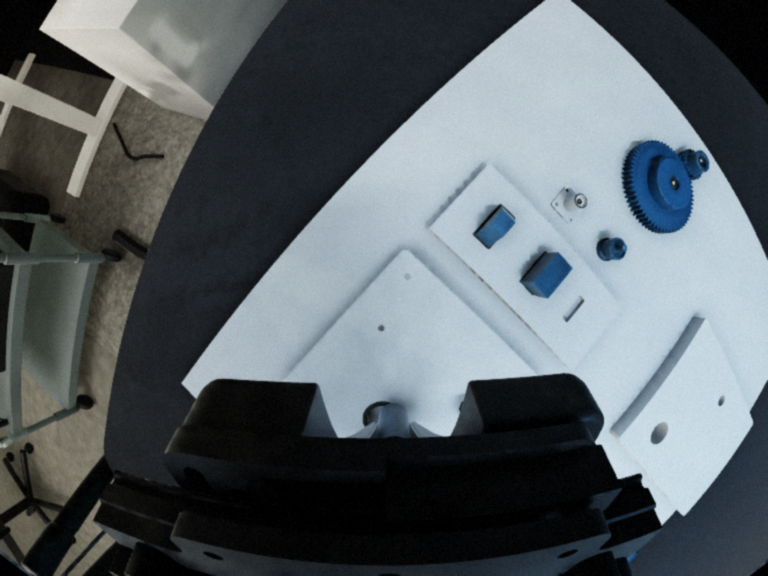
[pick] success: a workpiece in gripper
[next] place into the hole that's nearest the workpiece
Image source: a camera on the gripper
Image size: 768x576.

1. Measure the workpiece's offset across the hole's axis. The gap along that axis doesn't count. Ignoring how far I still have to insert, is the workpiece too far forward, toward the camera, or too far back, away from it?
It's too far forward.

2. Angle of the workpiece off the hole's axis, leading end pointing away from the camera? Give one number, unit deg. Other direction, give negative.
5.8

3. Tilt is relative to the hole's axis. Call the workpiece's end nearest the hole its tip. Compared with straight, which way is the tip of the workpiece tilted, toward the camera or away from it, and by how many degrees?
Away from the camera, 5.8°

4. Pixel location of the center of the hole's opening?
(382, 419)

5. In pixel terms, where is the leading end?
(393, 416)

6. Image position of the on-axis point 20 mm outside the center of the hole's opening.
(381, 436)

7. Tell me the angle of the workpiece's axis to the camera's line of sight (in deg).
18.6

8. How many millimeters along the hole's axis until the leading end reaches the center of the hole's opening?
3.9 mm

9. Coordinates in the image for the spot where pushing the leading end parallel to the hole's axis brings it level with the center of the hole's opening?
(393, 413)

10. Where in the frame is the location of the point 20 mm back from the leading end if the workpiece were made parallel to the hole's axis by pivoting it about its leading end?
(393, 433)
